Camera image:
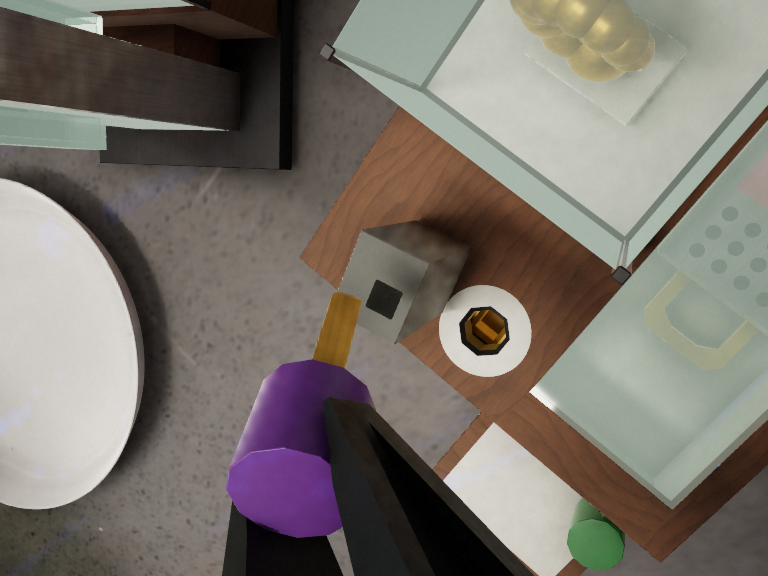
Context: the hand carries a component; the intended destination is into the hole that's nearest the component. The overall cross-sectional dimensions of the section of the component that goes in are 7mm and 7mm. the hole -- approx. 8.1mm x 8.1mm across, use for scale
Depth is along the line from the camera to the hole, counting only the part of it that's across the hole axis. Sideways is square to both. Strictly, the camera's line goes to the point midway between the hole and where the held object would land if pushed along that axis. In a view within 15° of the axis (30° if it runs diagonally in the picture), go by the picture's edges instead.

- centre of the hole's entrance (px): [383, 299]
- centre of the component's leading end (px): [346, 300]
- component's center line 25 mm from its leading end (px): [326, 370]
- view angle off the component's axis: 36°
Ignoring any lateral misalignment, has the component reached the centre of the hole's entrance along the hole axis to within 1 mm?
no
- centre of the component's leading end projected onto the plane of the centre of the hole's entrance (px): [374, 289]
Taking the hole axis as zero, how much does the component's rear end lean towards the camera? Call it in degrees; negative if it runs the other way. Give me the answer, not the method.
1
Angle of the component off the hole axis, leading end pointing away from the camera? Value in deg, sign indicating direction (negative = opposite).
1
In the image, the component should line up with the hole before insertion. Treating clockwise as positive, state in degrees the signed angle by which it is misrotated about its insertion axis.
-4°
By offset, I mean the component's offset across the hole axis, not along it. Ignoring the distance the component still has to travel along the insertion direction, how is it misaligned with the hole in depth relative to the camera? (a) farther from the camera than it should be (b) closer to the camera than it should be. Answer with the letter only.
a
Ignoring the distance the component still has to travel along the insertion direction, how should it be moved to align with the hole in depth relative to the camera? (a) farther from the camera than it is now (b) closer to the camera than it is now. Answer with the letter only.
b
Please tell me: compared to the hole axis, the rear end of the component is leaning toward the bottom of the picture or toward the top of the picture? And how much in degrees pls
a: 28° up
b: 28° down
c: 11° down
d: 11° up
b
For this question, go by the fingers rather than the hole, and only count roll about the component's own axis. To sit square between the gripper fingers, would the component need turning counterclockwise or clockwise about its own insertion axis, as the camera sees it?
Clockwise
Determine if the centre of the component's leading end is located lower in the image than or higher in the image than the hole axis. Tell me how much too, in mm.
3 mm higher
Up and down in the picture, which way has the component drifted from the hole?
Up
